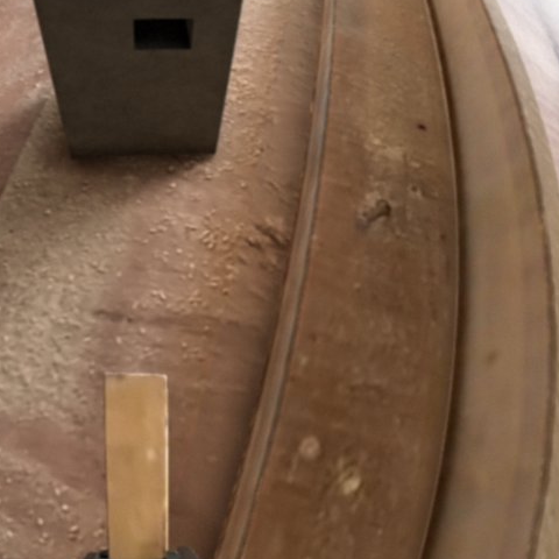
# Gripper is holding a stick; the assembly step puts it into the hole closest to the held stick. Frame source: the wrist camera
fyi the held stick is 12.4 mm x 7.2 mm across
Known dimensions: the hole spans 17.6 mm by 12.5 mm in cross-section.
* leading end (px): (134, 374)
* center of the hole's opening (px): (163, 34)
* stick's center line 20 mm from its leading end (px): (137, 474)
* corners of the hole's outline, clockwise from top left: (133, 19), (193, 18), (191, 49), (134, 50)
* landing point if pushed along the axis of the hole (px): (124, 41)
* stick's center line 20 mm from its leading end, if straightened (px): (138, 474)
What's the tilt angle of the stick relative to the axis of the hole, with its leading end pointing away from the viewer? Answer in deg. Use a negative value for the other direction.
-6
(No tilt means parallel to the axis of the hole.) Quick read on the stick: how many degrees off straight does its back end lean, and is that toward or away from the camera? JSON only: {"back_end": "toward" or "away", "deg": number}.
{"back_end": "away", "deg": 6}
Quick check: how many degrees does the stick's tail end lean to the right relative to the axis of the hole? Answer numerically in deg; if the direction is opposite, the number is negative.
-1
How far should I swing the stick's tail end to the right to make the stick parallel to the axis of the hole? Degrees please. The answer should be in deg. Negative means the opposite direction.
1
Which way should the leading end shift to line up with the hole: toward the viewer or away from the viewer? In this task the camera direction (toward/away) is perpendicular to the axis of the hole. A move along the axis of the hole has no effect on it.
toward
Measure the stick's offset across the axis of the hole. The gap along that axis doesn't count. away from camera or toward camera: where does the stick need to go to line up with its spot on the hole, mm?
toward camera, 2.0 mm
